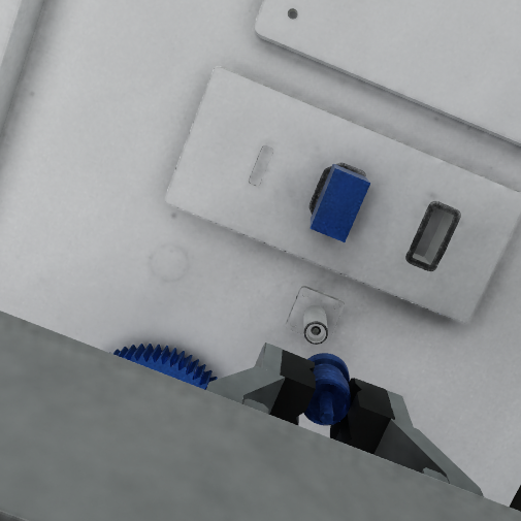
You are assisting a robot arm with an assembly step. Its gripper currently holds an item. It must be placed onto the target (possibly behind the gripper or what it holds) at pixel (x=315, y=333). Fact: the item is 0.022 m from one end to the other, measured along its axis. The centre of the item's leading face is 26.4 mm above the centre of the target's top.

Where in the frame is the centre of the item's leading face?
[324, 374]
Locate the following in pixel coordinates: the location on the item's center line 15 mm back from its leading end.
[326, 403]
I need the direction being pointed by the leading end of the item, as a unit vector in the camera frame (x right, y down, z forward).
[0.01, -0.15, 0.99]
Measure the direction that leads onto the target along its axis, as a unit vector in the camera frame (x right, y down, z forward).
[0.01, -0.15, 0.99]
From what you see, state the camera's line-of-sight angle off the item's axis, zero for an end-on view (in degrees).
28.4
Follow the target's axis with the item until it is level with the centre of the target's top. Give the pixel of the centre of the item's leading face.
[321, 336]
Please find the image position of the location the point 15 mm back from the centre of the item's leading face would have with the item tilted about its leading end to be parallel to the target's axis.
[326, 403]
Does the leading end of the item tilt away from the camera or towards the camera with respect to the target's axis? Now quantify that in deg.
0.0°
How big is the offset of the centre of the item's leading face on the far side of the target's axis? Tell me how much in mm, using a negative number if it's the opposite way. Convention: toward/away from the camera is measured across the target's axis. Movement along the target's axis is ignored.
+1
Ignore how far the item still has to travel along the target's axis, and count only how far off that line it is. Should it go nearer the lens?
Yes
